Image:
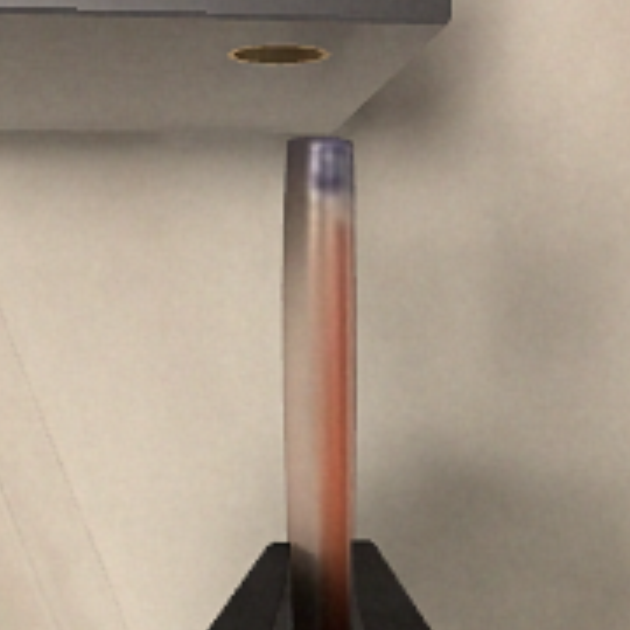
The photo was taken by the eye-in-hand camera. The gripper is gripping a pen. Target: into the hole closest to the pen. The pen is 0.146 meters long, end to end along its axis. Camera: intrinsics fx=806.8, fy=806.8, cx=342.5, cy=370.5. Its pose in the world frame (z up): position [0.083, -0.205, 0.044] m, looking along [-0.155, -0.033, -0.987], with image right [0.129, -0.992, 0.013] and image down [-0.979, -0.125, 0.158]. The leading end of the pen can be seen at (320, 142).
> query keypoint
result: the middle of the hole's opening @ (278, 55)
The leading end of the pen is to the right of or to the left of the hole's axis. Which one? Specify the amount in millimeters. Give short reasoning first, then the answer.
Leading end at (320, 142), hole at (278, 55)
Gap along the axis ≈ 10.5 mm
Pushed straight in, it lands at (318, 62)
Its miss has a component of 39.4 px to the right
Scale that way ≈ 7.57 px/mm
Offset = 39.4 / 7.57 = 5.2 mm
Final answer: 5.2 mm right
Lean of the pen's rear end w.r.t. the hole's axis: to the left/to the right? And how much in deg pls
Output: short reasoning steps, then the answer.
Leading end at (320, 142)
50 mm back along its center line: (321, 503)
If it were straight, that would be at (327, 493)
The difference has a component of 6.7 px to the left
At about 6.96 px/mm, that's 6.7 / 6.96 = 1.0 mm
Its rear end leans asin(1.0 / 50) = 1° that way, so its leading end points to the right
Final answer: 1 deg left
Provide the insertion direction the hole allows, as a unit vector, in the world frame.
[0.99, 0.14, 0.00]
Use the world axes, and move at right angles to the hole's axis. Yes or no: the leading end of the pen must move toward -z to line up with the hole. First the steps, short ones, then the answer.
Move to the right ≈ -5.2 mm, along [0.14, -0.99, -0.04]
Move away from the viewer ≈ -4.4 mm, along [-0.01, 0.03, -1.00]
z: -5.2 × -0.04 + -4.4 × -1.0 = 4.6 mm
Final answer: No
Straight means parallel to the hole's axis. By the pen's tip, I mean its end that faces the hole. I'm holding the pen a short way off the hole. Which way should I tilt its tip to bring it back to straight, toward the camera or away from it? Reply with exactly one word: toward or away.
toward
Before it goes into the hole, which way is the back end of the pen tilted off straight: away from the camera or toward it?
The back end is tilted 6° toward the camera.
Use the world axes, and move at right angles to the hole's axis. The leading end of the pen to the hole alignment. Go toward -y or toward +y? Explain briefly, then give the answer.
Move to the right ≈ -5.2 mm, along [0.14, -0.99, -0.04]
Move away from the viewer ≈ -4.4 mm, along [-0.01, 0.03, -1.00]
y: -5.2 × -0.99 + -4.4 × 0.03 = 5.0 mm
Final answer: +y
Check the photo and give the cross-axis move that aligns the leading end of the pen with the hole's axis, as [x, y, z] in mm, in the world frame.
[-0.7, 5.0, 4.6]
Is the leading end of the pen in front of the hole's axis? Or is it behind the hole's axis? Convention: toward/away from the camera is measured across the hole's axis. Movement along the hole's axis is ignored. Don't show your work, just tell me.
Behind
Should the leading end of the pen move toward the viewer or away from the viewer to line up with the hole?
Toward
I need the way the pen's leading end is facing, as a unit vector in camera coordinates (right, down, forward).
[0.00, -1.00, -0.05]
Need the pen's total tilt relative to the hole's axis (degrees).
6
